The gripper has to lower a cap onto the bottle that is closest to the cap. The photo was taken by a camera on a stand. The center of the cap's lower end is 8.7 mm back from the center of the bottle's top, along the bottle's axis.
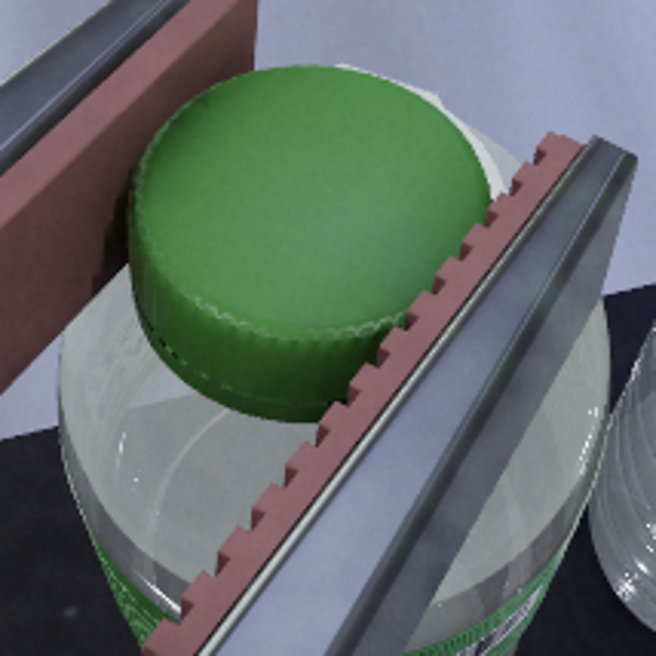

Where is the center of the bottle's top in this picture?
(349, 180)

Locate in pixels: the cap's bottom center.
(311, 276)

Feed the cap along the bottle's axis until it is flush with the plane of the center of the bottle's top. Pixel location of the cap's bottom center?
(311, 312)

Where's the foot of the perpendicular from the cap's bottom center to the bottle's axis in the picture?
(350, 140)

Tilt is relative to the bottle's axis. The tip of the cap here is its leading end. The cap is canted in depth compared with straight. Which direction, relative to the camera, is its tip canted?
Toward the camera

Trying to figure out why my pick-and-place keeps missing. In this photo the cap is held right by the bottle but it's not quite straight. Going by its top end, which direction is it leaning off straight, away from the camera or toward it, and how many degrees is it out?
Away from the camera, 14°

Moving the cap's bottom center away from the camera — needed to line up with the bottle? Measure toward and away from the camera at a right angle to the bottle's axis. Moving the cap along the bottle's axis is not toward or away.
Yes

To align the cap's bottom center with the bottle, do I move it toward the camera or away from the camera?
Away
